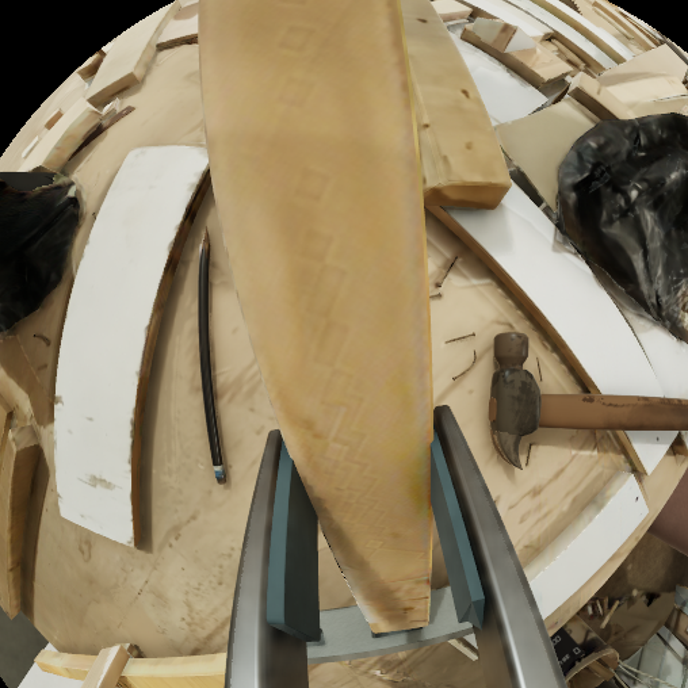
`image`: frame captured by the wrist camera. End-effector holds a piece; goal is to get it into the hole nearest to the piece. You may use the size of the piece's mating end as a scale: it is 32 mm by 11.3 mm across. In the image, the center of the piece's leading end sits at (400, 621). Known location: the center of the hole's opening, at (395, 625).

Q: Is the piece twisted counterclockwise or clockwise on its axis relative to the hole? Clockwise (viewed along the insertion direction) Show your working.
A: Across its leading end, its midline runs from (372, 624) to (427, 617)
Matched to the hole, that would run from (372, 626) to (427, 615)
So it's rolled about 4° clockwise
So: Clockwise

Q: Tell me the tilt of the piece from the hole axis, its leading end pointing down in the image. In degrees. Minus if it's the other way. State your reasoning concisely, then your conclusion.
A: Leading end at (400, 621)
50 mm back along its center line: (392, 593)
If it were straight, that would be at (393, 602)
The difference has a component of 9.2 px up in the image
At about 2.09 px/mm, that's 9.2 / 2.09 = 4.4 mm
Its back end leans asin(4.4 / 50) = 5° that way, so its leading end points down in the image
So: +5

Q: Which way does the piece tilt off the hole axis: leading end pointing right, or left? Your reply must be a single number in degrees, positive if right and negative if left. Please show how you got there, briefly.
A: Leading end at (400, 621)
50 mm back along its center line: (392, 593)
If it were straight, that would be at (393, 602)
The difference has a component of 0.8 px left
At about 2.27 px/mm, that's 0.8 / 2.27 = 0.4 mm
Its back end leans asin(0.4 / 50) = 0° that way
So: 0

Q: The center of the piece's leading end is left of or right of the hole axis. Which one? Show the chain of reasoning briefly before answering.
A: Leading end at (400, 621), hole at (395, 625)
Gap along the axis ≈ 19.7 mm
Pushed straight in, it lands at (401, 626)
Its miss has a component of 5.8 px right
Scale that way ≈ 1.59 px/mm
Offset = 5.8 / 1.59 = 3.6 mm
So: Right
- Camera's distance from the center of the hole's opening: 21.8 cm
